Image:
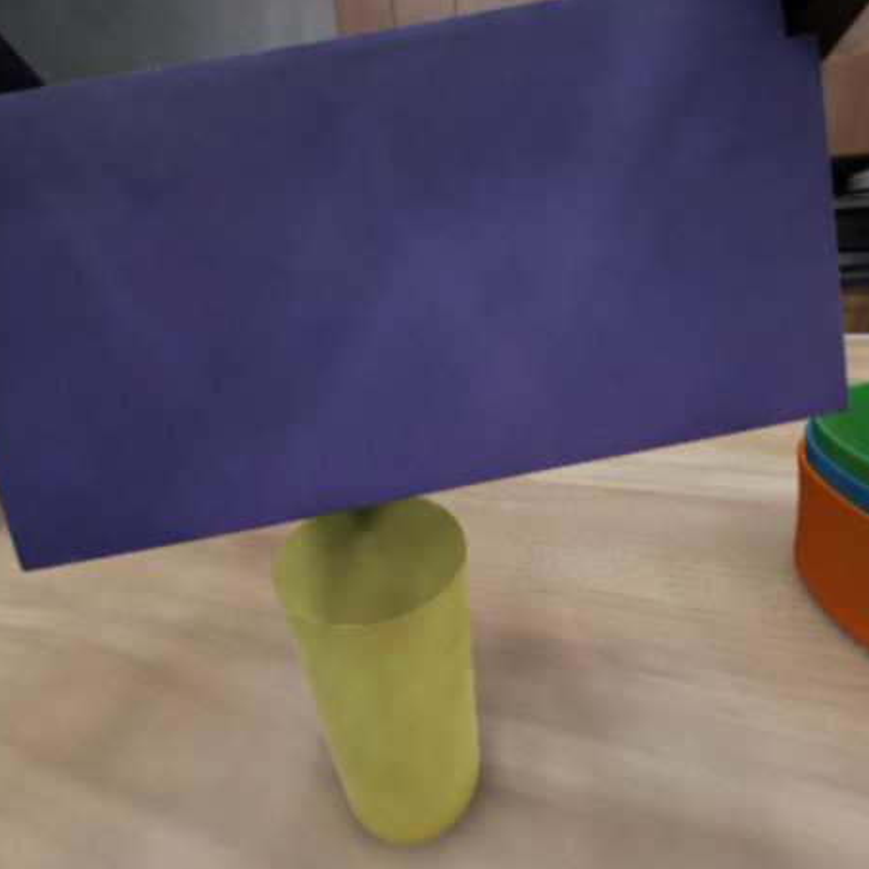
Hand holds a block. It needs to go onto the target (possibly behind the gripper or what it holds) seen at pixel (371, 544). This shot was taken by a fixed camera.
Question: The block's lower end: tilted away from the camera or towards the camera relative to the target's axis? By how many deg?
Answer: 23 degrees towards

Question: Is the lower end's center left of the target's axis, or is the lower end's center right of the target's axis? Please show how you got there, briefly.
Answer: Lower end at (437, 453), target at (371, 544)
Gap along the axis ≈ 18.8 mm
Pushed straight on, it lands at (443, 534)
Its miss has a component of 73.0 px right
Scale that way ≈ 4.96 px/mm
Offset = 73.0 / 4.96 = 14.7 mm
So: Right

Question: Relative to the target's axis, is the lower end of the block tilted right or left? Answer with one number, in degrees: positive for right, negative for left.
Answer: +4
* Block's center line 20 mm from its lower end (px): (415, 343)
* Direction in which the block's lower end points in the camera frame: [0.19, 0.98, 0.10]
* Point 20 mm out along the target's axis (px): (354, 457)
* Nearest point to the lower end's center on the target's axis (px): (355, 463)
